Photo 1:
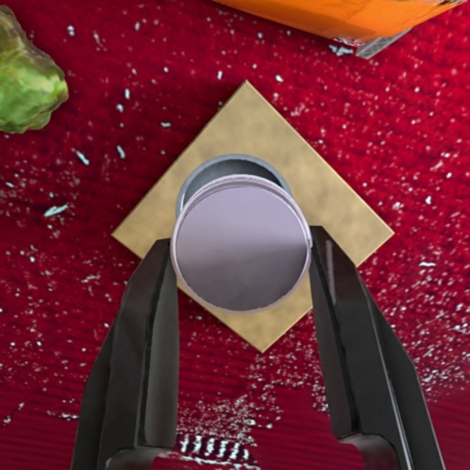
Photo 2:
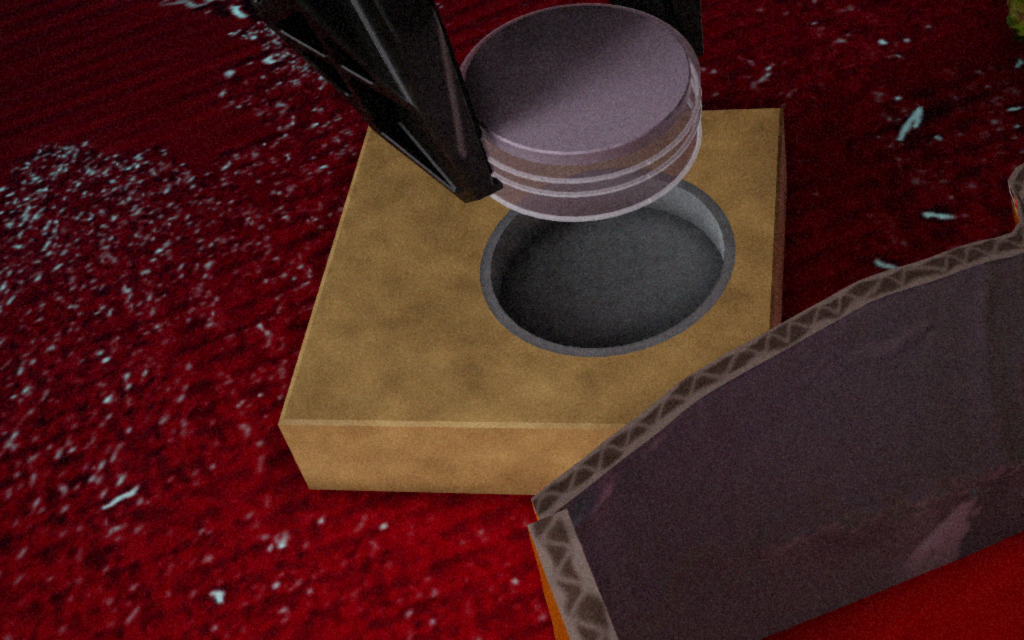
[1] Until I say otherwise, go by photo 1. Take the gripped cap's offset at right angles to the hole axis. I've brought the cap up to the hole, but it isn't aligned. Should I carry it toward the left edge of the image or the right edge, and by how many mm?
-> The left edge, 1 mm
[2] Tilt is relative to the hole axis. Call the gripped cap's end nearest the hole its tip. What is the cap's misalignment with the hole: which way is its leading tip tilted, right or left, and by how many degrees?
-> Right, 3 degrees
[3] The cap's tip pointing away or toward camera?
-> away
